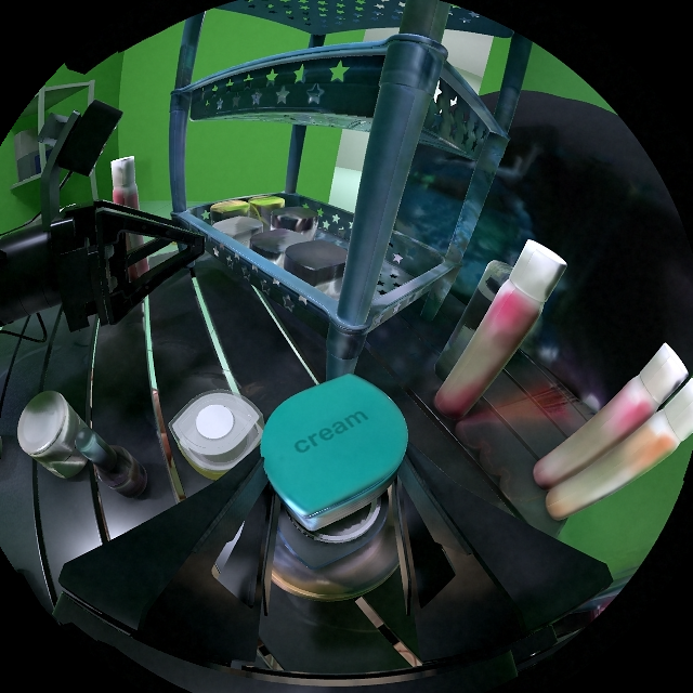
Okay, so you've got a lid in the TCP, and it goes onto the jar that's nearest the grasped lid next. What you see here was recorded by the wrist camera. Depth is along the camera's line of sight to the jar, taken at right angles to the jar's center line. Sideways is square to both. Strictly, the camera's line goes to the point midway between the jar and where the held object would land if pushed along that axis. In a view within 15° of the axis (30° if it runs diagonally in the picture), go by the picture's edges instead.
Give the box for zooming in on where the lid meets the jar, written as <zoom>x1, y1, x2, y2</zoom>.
<zoom>210, 350, 440, 580</zoom>
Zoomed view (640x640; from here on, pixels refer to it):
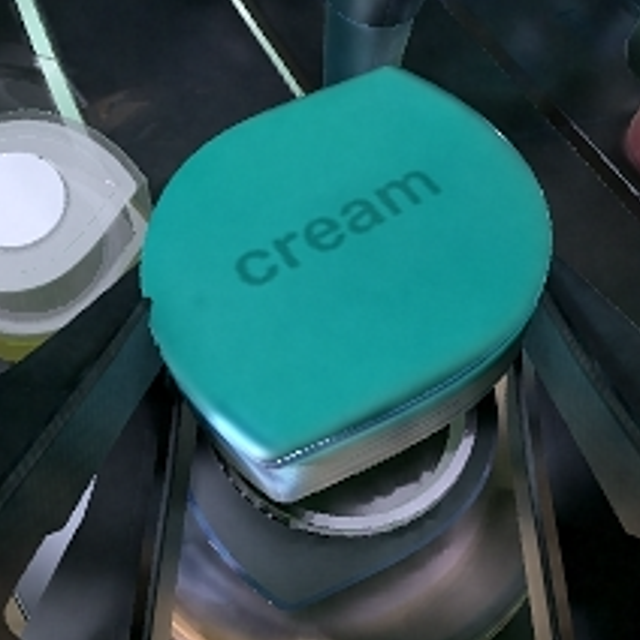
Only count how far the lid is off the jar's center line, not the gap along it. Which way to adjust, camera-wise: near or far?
Near.
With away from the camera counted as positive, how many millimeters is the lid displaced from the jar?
12 mm
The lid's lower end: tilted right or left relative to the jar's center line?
right
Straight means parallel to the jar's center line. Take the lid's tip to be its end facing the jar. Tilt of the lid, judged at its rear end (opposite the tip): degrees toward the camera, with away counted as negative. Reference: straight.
-3.3°
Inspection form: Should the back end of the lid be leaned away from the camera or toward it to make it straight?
The back end should be leaned 3.3° toward the camera.
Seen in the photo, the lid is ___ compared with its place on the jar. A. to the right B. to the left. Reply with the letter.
B
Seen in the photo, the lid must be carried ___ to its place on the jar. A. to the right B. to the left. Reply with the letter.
A
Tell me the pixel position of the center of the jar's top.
[347, 400]
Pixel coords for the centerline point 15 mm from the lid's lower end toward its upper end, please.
[343, 225]
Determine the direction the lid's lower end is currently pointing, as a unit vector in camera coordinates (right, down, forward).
[0.00, 0.81, 0.59]
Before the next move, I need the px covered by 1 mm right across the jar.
7.6
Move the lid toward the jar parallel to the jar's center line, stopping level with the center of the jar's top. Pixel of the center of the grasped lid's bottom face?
[340, 309]
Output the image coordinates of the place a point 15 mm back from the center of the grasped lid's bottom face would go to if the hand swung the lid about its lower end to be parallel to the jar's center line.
[367, 240]
